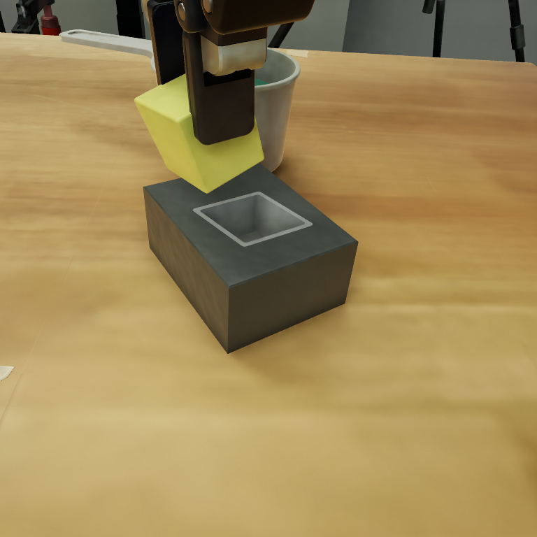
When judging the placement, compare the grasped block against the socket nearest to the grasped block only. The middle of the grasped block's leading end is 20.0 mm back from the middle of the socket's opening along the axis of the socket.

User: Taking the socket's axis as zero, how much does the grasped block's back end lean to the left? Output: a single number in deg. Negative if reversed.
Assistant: 16
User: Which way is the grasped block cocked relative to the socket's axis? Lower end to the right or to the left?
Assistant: right
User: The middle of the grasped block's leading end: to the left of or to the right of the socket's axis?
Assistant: left
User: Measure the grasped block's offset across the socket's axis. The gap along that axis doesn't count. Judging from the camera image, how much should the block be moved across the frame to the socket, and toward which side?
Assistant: 15.8 mm toward the right
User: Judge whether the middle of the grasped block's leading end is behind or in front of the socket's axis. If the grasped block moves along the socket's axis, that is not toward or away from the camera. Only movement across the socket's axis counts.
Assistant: behind
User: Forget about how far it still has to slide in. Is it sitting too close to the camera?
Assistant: No
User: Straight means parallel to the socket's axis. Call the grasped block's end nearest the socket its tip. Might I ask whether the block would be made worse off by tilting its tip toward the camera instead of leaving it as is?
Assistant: No
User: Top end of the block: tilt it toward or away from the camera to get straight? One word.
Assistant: away
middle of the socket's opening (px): (252, 216)
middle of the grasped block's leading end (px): (215, 164)
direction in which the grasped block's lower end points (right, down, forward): [0.21, 0.62, 0.76]
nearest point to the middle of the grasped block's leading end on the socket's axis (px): (254, 174)
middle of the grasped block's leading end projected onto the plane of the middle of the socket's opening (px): (215, 206)
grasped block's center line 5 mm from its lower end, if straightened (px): (215, 153)
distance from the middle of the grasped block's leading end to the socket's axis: 17.4 mm
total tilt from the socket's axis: 20 degrees
